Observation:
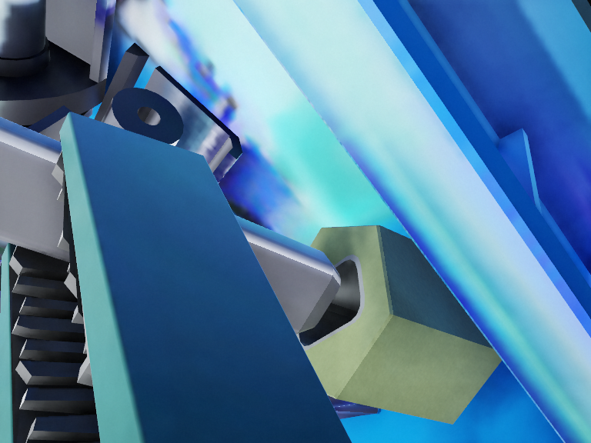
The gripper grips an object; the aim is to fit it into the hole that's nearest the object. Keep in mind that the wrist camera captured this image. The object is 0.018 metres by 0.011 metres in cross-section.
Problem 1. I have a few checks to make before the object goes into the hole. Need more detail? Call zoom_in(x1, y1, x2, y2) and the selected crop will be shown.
zoom_in(260, 220, 410, 370)
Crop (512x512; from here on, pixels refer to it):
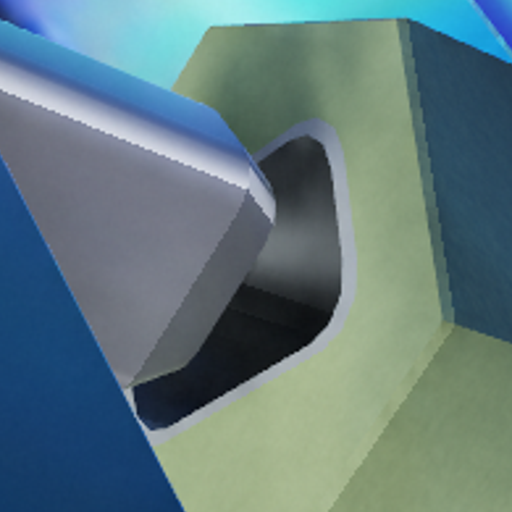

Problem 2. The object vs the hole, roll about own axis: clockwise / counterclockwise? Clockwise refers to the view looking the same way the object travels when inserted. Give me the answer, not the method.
Counterclockwise

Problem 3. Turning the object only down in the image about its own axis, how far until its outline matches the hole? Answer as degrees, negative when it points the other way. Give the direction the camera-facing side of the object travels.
32

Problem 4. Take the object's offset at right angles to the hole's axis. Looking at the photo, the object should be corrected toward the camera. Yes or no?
No

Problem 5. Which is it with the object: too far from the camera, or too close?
Too close to the camera, 1.7 mm.

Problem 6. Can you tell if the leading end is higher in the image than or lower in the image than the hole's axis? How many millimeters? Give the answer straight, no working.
Higher, 0.7 mm

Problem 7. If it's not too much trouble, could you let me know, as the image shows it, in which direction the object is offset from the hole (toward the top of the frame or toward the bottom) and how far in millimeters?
Toward the top of the frame, 0.7 mm

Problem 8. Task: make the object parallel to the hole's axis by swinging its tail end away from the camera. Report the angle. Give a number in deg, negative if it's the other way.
-2

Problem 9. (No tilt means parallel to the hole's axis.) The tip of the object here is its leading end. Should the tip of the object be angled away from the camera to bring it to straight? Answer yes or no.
yes

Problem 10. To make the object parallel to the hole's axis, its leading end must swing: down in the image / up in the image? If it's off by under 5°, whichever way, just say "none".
none

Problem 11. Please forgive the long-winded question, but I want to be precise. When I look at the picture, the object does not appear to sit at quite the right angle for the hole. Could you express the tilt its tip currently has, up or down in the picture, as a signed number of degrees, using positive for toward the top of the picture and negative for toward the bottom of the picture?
-2°
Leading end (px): (208, 266)
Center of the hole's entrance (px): (227, 284)
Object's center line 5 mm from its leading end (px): (145, 242)
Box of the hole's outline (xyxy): [126, 115, 349, 447]
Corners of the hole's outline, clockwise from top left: (126, 254), (325, 115), (349, 321), (134, 447)
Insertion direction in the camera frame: [0.81, 0.33, 0.49]
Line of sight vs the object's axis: 58°
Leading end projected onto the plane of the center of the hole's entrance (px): (245, 278)
